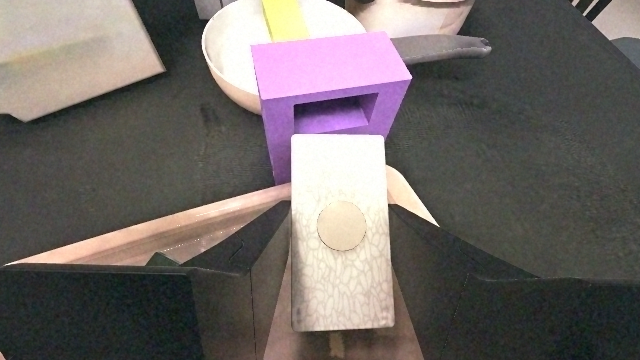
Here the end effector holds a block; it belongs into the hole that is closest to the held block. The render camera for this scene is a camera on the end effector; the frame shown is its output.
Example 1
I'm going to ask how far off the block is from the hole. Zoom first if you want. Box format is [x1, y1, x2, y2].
[190, 0, 510, 320]
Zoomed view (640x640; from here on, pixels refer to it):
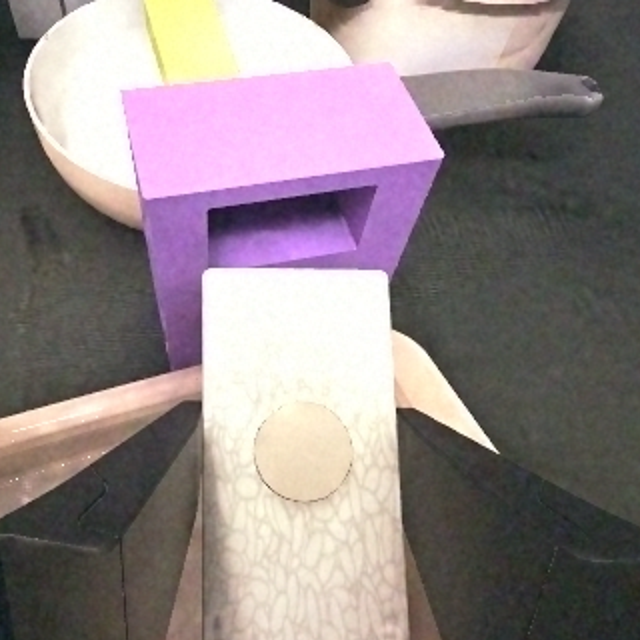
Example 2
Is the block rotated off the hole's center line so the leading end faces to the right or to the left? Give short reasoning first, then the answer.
Leading end at (289, 284)
50 mm back along its center line: (296, 529)
If it were straight, that would be at (369, 515)
The difference has a component of 79.3 px to the left
At about 5.45 px/mm, that's 79.3 / 5.45 = 14.6 mm
Its back end leans asin(14.6 / 50) = 17° that way, so its leading end points to the right
So: right
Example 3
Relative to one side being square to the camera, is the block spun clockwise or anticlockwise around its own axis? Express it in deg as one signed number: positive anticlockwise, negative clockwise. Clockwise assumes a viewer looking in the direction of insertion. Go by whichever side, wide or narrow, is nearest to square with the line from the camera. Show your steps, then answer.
Across its leading end, its midline runs from (203, 283) to (373, 285)
Square to the camera, that would run from (204, 287) to (376, 281)
So it's rolled about 9° clockwise
So: -9
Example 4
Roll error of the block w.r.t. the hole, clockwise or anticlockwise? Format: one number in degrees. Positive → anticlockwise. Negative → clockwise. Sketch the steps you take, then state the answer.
Across its leading end, its midline runs from (203, 283) to (373, 285)
Matched to the hole, that would run from (203, 283) to (373, 286)
So it's rolled about 1° anticlockwise
So: 1
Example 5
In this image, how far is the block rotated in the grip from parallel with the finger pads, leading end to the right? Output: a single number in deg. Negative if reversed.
-3
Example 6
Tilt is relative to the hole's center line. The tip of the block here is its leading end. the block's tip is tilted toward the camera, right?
yes
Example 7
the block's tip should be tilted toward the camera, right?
no
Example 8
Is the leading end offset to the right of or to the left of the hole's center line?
left
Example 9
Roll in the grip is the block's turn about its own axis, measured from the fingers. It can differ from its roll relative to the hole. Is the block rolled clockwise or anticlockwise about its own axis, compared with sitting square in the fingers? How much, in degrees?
clockwise, 3 deg
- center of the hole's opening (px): (289, 231)
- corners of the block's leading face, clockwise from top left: (203, 265), (388, 269), (360, 300), (203, 298)
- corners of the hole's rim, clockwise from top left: (206, 209), (378, 184), (357, 249), (208, 274)
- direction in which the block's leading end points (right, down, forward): [-0.02, -0.98, 0.20]
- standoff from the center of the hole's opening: 14.2 mm
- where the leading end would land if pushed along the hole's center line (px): (272, 234)
